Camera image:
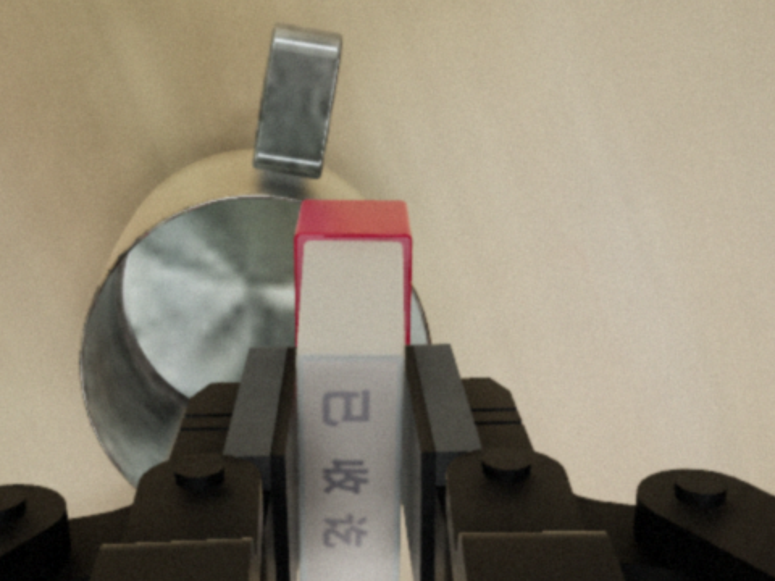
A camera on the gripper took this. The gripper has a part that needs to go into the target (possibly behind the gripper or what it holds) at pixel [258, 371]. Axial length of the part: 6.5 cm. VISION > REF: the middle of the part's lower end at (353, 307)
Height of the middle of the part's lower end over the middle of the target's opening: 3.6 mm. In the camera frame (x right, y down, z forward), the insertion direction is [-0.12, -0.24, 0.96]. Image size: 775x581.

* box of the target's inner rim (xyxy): [84, 199, 428, 530]
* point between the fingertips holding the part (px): (352, 433)
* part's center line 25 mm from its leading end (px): (352, 360)
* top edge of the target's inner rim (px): (253, 198)
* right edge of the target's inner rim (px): (429, 366)
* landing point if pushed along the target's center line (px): (352, 303)

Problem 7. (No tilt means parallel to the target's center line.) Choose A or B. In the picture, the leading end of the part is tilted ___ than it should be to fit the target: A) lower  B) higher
B

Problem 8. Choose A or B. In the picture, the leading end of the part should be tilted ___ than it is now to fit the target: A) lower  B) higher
A

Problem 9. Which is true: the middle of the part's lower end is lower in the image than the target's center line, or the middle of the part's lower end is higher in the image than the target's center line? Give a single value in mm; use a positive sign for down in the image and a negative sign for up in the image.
-12

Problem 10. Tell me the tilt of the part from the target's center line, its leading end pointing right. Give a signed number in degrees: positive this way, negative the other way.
5

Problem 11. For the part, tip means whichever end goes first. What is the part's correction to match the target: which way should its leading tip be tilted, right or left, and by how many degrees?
Left, 5 degrees
